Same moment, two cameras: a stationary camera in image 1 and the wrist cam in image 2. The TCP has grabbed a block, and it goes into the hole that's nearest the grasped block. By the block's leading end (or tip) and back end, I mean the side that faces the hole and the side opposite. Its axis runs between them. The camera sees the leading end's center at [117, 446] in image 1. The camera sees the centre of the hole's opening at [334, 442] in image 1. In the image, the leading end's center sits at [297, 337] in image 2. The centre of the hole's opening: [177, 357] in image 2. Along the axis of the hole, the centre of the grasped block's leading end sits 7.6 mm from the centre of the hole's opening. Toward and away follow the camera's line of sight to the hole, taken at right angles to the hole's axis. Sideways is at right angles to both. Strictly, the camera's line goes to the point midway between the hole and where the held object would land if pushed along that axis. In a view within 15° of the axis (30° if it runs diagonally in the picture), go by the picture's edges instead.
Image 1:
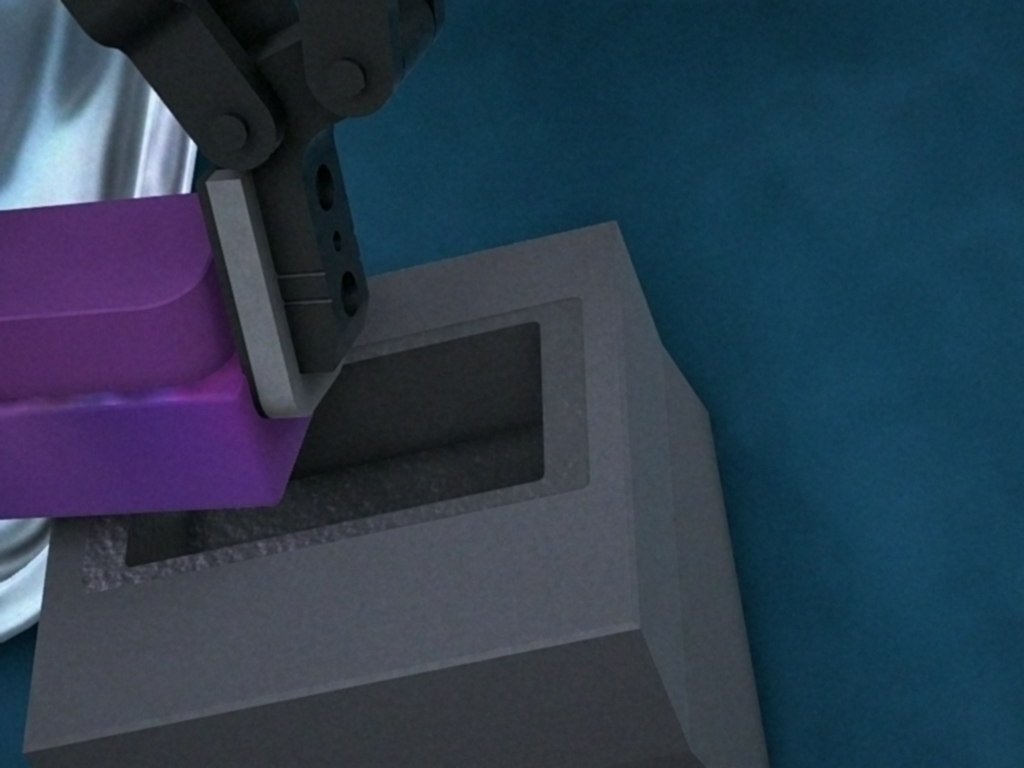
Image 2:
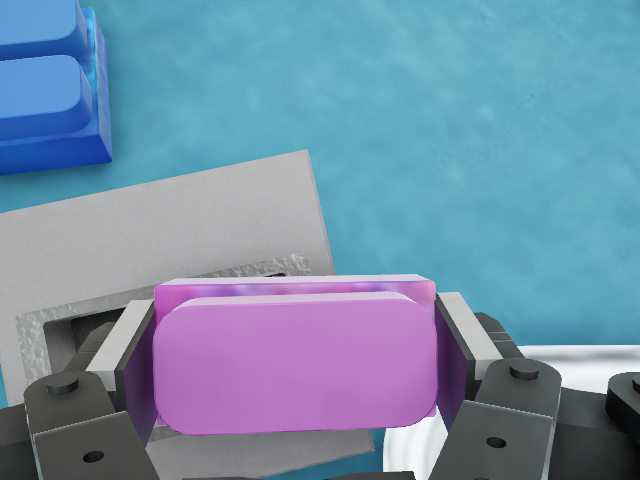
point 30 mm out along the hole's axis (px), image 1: [265, 301]
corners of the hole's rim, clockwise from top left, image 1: [140, 409], [540, 319], [544, 479], [124, 569]
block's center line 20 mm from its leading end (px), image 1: [69, 345]
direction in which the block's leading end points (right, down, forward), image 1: [0.26, 0.74, 0.62]
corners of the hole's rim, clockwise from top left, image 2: [42, 322], [284, 269], [311, 391], [66, 448]
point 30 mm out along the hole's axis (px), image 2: [154, 370]
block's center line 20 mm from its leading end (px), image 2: [299, 352]
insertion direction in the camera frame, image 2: [-0.05, 0.08, 1.00]
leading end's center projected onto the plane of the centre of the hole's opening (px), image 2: [297, 335]
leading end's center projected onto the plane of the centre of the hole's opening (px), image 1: [136, 479]

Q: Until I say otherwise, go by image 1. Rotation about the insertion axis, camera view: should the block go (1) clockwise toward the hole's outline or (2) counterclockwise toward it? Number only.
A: 2

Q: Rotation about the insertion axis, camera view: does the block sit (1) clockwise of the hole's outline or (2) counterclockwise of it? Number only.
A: 1

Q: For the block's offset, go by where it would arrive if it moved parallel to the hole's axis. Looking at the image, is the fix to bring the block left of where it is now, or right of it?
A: The fix is to bring it right.

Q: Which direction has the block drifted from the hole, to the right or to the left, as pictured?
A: It has drifted to the left.

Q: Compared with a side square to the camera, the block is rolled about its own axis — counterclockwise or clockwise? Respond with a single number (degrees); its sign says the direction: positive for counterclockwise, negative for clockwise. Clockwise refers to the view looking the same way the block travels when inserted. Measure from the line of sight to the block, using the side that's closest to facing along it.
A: -34

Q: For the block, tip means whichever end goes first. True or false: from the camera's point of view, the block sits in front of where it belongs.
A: False

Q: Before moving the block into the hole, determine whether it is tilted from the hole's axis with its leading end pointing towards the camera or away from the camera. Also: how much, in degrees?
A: 4° towards
